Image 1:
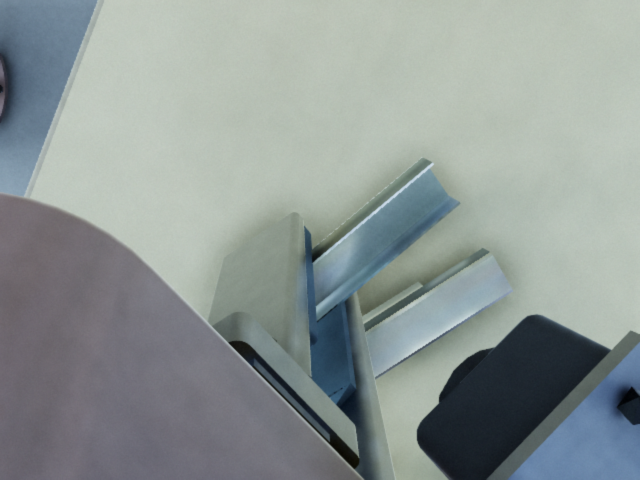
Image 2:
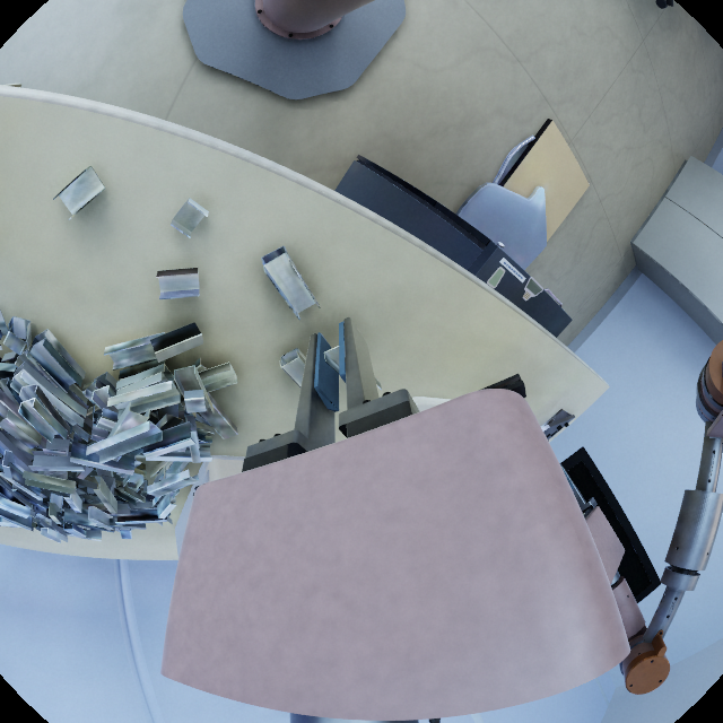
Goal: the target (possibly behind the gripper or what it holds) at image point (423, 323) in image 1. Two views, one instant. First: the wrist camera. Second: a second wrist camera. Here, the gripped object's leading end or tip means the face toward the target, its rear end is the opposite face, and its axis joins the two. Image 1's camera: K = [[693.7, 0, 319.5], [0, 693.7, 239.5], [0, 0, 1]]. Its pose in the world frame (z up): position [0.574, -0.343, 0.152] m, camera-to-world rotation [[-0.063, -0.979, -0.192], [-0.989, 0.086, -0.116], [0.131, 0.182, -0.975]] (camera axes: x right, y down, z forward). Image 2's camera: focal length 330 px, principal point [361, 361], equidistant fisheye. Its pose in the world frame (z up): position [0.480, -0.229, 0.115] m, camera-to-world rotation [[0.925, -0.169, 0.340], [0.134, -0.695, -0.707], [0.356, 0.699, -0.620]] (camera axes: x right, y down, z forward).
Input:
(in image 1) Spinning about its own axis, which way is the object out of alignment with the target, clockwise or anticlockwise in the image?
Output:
It's out anticlockwise.

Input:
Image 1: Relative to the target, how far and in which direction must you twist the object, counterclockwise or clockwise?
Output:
Twist it 7° clockwise.
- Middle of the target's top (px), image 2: [308, 383]

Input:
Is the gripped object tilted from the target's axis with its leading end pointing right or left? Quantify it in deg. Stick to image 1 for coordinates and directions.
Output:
9° left
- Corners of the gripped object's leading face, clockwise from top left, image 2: [323, 352], [344, 343], [380, 381], [362, 388]
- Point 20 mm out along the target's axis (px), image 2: [317, 408]
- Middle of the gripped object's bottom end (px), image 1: [351, 246]
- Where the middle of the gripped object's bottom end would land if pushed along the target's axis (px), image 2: [347, 355]

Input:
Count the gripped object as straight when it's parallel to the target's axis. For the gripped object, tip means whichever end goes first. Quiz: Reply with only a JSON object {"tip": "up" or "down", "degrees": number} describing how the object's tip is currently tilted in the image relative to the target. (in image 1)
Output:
{"tip": "up", "degrees": 8}
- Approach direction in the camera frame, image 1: [-0.13, -0.18, 0.97]
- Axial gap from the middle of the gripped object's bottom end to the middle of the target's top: 11.5 mm
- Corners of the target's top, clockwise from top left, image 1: [330, 354], [491, 251], [515, 292], [356, 393]
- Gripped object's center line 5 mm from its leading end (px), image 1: [358, 253]

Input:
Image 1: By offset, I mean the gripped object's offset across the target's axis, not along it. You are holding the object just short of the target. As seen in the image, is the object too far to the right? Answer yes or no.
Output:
No

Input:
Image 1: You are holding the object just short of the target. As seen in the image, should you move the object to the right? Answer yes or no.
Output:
Yes

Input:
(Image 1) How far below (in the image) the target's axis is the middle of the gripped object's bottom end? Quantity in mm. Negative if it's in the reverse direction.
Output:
-22.9

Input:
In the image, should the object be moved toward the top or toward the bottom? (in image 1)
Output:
Bottom
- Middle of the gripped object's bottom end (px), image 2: [354, 368]
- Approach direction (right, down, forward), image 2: [-0.36, -0.70, 0.62]
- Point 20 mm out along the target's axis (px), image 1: [447, 349]
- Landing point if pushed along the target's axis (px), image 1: [343, 237]
